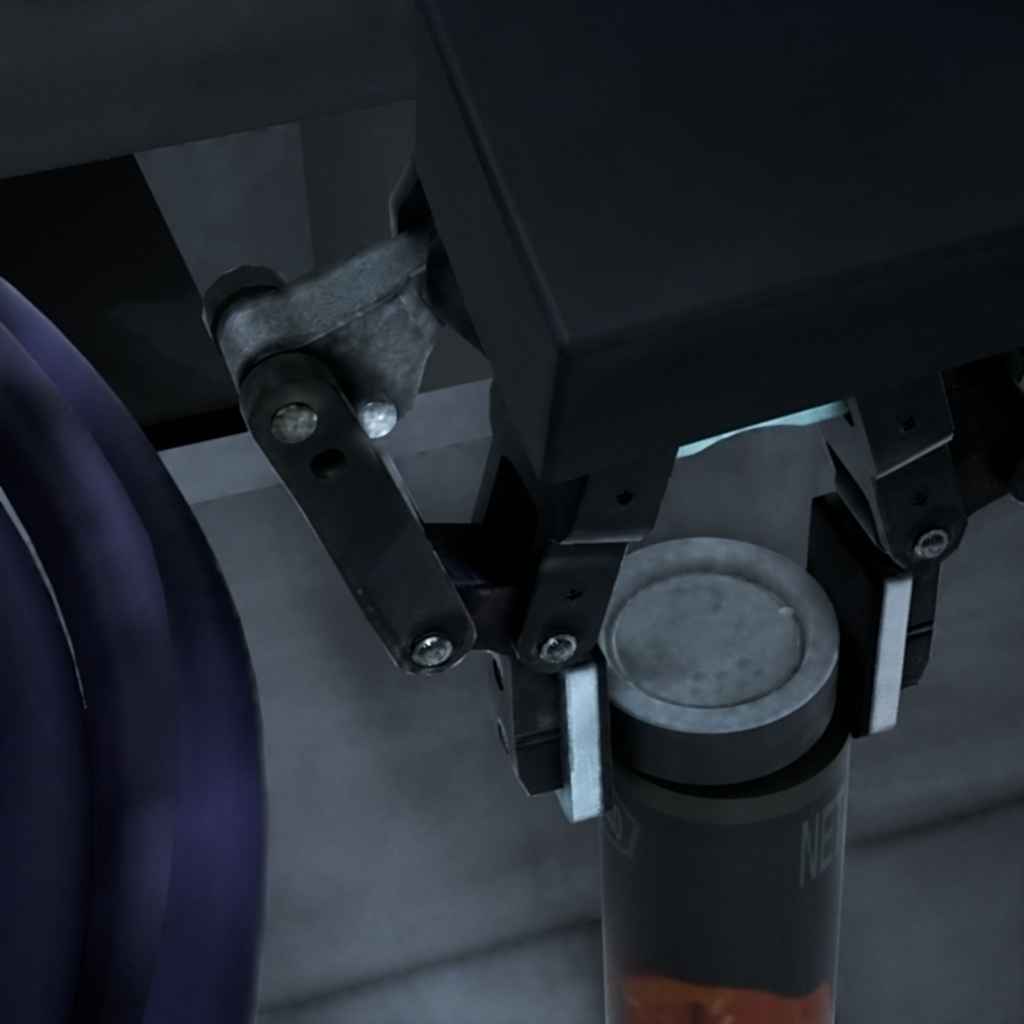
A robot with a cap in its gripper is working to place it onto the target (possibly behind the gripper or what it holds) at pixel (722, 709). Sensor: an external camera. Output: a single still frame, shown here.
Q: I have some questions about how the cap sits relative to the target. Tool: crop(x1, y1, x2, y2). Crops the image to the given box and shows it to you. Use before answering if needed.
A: crop(430, 410, 1000, 980)
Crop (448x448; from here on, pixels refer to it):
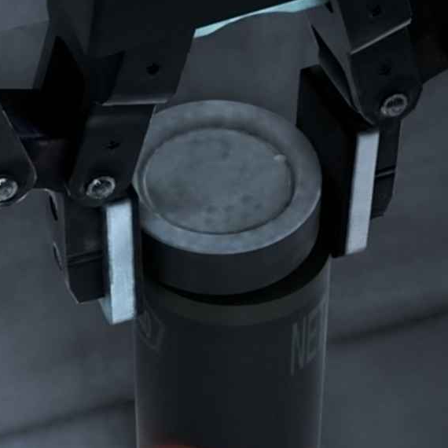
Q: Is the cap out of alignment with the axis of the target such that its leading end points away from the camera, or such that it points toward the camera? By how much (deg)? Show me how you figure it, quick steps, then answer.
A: If it were straight, the cap would be seen about 49° from end-on
It's seen about 42° from end-on
Its top leans 49 - 42 = 7° toward the camera, so its leading end points away from the camera
Answer: 7° away
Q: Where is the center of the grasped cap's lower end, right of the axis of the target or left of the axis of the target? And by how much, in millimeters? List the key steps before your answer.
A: Leading end at (216, 215), target at (230, 235)
Gap along the axis ≈ 5.8 mm
Pushed straight on, it lands at (216, 237)
Its miss has a component of 14.0 px left
Scale that way ≈ 4.99 px/mm
Offset = 14.0 / 4.99 = 2.8 mm
Answer: 2.8 mm left
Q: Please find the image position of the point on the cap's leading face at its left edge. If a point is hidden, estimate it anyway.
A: (114, 213)
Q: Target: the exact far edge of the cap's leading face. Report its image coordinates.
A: (218, 143)
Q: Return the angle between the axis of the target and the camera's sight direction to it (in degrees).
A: 48
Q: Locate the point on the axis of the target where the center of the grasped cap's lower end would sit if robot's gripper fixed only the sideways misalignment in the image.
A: (230, 213)
